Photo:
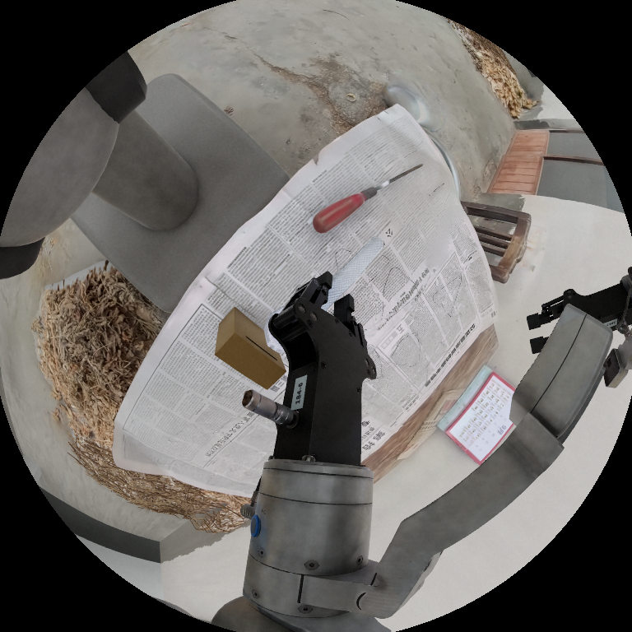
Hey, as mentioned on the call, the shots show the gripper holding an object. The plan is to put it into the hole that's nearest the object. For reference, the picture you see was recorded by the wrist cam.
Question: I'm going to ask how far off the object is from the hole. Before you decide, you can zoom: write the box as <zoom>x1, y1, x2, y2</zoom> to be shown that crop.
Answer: <zoom>210, 190, 380, 360</zoom>
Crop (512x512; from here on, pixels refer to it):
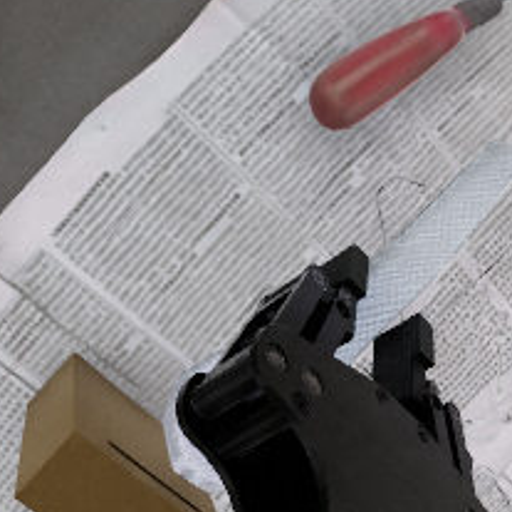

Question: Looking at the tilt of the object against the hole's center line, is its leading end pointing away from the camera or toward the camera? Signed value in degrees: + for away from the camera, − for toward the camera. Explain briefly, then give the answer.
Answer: If it were straight, the object would be seen about 75° from end-on
It's seen about 69° from end-on
Its tail end leans 75 - 69 = 6° toward the camera, so its leading end points away from the camera
Answer: 6

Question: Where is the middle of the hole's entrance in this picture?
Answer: [157, 479]

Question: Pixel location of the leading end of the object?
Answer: [187, 480]

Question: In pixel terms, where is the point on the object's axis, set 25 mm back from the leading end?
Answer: [240, 426]

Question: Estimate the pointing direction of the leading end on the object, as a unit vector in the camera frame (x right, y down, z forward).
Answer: [-0.71, 0.70, 0.12]

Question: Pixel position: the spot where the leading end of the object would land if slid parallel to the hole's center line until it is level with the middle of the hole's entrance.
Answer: [168, 499]

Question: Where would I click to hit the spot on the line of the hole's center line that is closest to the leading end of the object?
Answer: [175, 460]

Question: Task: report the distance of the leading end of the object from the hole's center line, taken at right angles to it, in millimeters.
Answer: 10.3 mm
